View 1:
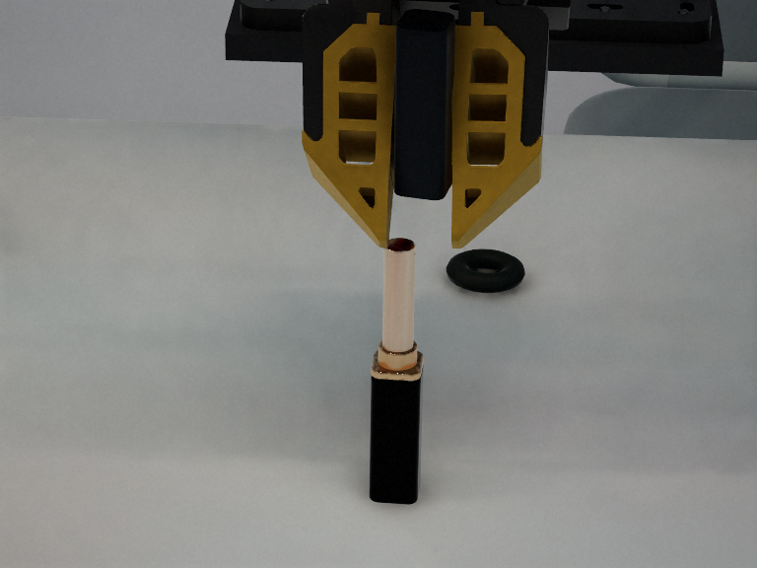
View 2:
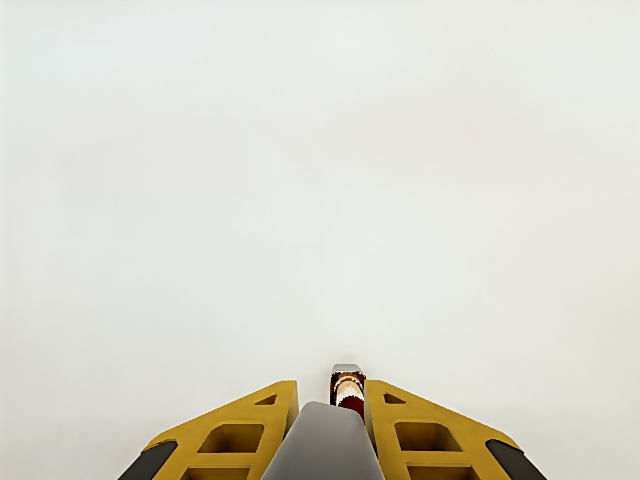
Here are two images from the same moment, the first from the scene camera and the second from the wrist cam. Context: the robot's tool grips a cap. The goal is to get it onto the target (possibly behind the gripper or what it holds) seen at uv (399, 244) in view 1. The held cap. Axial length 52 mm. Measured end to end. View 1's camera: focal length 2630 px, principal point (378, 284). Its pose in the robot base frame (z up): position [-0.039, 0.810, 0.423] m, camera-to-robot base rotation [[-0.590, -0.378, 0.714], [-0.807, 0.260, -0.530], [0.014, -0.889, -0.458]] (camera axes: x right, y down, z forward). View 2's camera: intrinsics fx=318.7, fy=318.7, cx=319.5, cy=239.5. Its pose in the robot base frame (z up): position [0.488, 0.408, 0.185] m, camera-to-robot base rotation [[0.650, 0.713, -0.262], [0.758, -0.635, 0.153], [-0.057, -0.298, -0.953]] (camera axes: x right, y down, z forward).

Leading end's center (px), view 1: (423, 187)
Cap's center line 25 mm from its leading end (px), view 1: (424, 108)
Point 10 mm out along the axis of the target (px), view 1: (400, 213)
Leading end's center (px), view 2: (328, 440)
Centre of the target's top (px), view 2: (352, 412)
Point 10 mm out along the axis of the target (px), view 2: (353, 421)
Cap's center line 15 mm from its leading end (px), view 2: (326, 462)
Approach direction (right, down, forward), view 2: [0.06, 0.30, 0.95]
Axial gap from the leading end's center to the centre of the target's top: 17.6 mm
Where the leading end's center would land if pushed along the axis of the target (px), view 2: (330, 421)
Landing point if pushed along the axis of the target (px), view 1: (422, 242)
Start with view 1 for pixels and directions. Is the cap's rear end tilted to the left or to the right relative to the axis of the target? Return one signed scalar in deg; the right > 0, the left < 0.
-1
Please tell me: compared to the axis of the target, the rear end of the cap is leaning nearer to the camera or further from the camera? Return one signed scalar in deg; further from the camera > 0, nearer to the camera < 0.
-2
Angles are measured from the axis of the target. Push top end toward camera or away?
away
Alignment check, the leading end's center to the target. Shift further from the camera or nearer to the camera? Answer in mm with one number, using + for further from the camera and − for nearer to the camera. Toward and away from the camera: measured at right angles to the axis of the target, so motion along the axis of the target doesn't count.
-2.0
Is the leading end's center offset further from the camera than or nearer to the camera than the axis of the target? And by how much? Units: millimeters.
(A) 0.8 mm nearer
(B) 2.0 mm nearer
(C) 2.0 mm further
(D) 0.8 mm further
C
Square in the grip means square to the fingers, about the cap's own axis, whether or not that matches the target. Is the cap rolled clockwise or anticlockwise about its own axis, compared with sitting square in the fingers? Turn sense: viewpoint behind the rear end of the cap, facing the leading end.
Clockwise
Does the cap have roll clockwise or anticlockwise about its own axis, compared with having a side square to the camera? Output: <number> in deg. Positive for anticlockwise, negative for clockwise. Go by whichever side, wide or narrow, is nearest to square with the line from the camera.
-14
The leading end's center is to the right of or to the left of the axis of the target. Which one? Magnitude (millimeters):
6.5 mm right
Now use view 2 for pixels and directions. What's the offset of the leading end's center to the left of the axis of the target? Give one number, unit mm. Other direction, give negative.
+6.3
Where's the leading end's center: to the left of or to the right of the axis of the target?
Left
